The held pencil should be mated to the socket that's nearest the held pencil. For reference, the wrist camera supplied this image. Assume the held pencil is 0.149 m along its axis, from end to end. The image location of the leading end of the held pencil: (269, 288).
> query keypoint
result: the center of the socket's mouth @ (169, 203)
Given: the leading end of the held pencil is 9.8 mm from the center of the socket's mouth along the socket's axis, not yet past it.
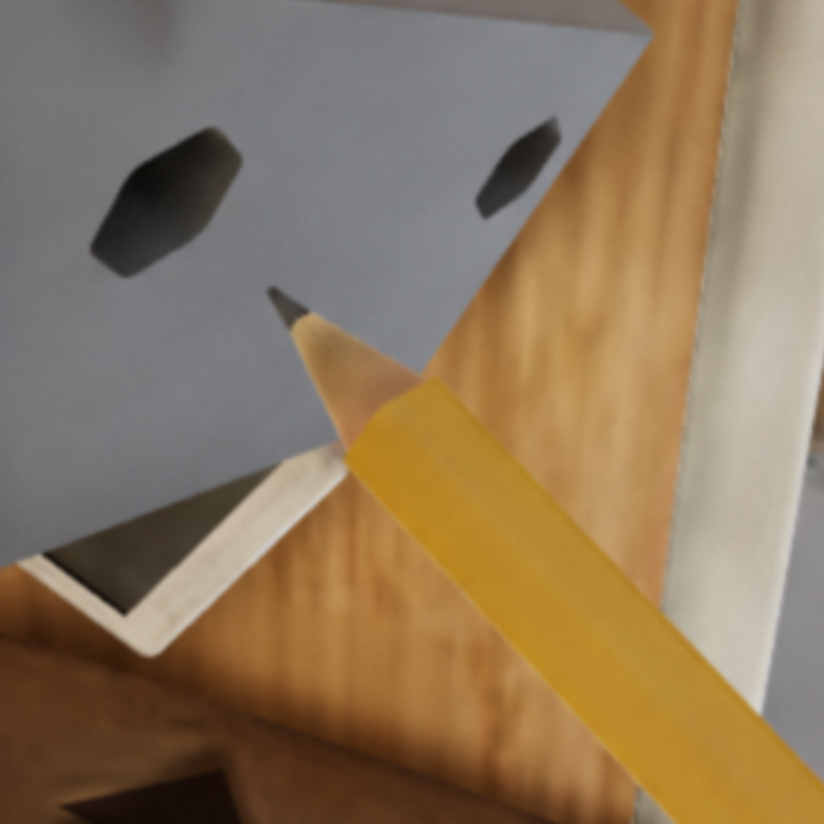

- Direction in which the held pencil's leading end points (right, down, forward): [-0.68, -0.71, 0.17]
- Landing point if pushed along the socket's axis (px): (148, 180)
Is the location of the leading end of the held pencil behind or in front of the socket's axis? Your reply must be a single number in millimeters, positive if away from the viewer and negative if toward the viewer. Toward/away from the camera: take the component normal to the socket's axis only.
-4
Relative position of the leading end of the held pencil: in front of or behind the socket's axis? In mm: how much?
In front, 4 mm
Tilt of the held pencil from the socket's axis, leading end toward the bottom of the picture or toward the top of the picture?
Up
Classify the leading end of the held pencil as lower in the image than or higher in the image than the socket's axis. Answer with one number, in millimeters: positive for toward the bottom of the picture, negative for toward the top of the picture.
0
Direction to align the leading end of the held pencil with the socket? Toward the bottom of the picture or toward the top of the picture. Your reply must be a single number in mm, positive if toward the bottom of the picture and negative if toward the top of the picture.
0
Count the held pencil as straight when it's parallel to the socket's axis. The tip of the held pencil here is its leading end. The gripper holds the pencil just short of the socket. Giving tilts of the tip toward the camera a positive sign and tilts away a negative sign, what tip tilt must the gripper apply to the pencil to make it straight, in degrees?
+6.8°
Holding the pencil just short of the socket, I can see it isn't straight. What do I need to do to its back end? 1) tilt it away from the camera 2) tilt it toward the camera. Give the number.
1
